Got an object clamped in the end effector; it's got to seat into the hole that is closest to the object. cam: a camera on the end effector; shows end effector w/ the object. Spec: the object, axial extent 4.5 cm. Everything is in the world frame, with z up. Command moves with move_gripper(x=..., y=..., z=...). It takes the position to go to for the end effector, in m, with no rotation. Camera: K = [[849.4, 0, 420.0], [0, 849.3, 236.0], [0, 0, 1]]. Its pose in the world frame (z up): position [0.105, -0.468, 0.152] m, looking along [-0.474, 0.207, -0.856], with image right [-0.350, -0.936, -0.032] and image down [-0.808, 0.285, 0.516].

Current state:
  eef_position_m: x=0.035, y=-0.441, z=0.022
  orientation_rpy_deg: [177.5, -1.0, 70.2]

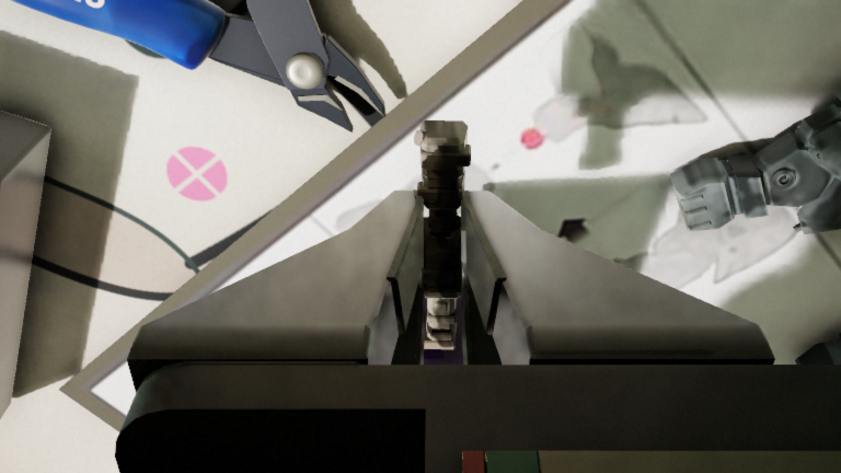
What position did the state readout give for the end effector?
x=0.035, y=-0.441, z=0.022
